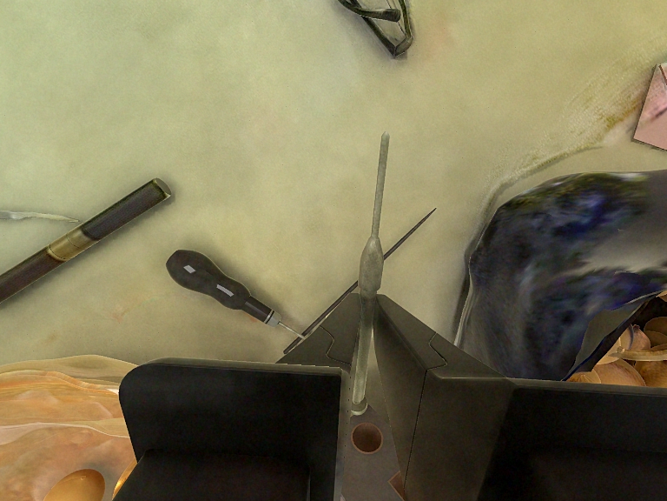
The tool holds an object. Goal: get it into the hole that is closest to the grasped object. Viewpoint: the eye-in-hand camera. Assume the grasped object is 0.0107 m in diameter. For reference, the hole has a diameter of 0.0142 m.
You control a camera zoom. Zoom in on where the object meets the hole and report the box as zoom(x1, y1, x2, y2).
zoom(240, 300, 420, 480)
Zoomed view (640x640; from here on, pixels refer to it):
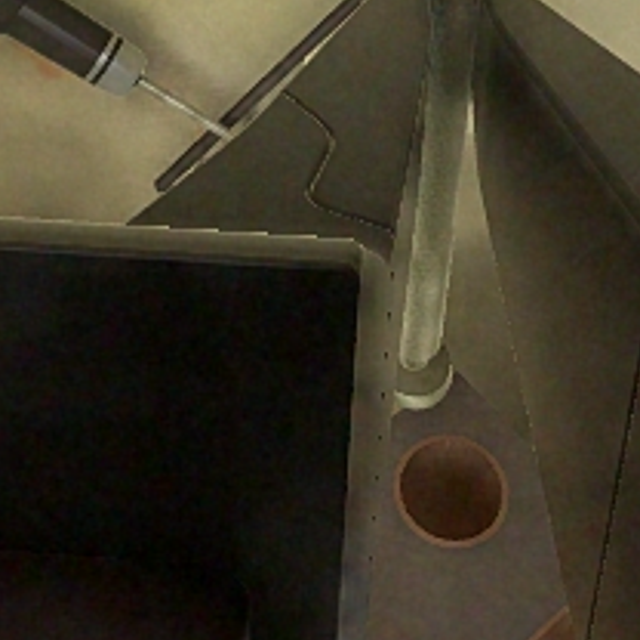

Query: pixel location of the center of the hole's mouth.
(450, 488)

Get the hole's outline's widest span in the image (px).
107 px

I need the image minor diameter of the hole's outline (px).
97 px

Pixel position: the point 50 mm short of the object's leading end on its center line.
(442, 97)

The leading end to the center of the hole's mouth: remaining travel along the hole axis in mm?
17.3 mm

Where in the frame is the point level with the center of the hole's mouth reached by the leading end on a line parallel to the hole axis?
(411, 470)

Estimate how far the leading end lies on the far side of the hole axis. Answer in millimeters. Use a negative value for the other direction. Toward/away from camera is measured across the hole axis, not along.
2.1

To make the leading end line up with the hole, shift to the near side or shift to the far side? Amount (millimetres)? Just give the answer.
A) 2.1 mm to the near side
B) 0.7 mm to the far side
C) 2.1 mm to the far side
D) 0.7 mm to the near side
A

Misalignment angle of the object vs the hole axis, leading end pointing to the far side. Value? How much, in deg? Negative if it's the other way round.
7

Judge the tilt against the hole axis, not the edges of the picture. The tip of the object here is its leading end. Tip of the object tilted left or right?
Left
